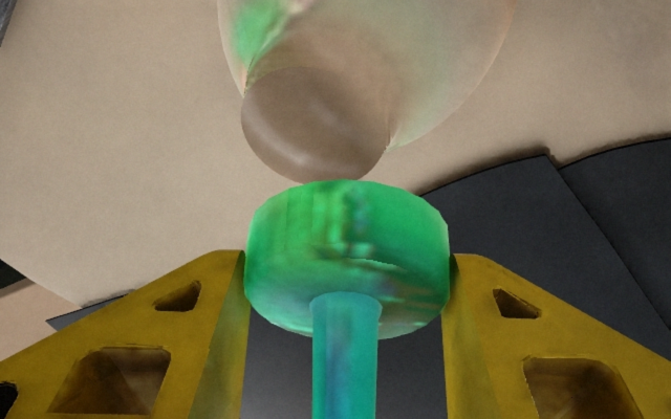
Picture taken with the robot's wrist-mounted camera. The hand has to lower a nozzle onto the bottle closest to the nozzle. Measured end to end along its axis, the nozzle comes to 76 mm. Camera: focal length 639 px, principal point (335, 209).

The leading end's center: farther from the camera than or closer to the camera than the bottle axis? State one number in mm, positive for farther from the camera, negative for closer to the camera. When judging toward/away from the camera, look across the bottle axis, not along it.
9.3
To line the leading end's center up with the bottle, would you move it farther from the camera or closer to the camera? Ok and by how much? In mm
9.3 mm closer
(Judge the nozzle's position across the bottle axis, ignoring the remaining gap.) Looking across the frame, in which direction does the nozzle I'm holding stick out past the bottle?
To the right.
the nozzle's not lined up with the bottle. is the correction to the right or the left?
to the left
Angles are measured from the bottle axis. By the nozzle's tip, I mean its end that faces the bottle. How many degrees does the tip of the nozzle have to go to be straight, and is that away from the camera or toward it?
9.7°, away from the camera
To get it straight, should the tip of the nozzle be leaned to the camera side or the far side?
Lean it 9.7° to the far side.
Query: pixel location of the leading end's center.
(348, 234)
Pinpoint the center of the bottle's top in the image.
(311, 131)
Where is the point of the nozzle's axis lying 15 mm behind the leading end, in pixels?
(345, 320)
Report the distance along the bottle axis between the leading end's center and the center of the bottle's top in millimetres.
10.6 mm
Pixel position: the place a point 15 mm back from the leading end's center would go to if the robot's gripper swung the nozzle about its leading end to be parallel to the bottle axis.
(328, 307)
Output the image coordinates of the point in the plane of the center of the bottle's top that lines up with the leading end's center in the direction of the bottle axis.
(360, 191)
